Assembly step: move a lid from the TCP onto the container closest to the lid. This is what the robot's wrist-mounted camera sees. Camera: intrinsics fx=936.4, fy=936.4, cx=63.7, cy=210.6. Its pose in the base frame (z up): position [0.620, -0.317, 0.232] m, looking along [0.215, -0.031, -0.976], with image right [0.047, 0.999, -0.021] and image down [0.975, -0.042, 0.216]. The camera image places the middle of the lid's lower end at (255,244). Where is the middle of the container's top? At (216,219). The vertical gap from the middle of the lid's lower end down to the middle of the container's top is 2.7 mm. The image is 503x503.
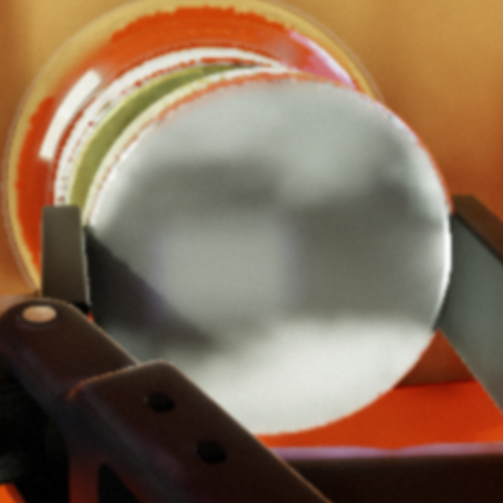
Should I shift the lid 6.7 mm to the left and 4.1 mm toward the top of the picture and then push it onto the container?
Yes. It's already straight, so go ahead.

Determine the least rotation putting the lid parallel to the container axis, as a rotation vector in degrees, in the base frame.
[1, 2, 0]

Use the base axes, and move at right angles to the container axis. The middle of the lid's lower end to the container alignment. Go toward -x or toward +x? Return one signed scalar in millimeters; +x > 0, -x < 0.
-4.4

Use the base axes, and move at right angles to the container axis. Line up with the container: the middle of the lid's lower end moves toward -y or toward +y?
-y

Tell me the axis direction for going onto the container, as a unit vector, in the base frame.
[0.00, 0.00, -1.00]

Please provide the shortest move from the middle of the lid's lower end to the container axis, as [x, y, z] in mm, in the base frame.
[-4.4, -6.5, 0.0]

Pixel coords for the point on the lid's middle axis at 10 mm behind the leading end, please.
(266,257)

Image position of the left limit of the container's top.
(55,218)

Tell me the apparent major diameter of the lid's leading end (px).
355

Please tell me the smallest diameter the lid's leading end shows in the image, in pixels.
337

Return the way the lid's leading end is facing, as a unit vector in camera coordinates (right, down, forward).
[0.01, -0.19, 0.98]

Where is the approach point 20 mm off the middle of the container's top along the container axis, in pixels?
(233,246)

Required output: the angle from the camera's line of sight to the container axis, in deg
15

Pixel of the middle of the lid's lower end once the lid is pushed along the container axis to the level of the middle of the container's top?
(252,241)

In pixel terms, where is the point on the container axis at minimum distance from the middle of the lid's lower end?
(219,222)
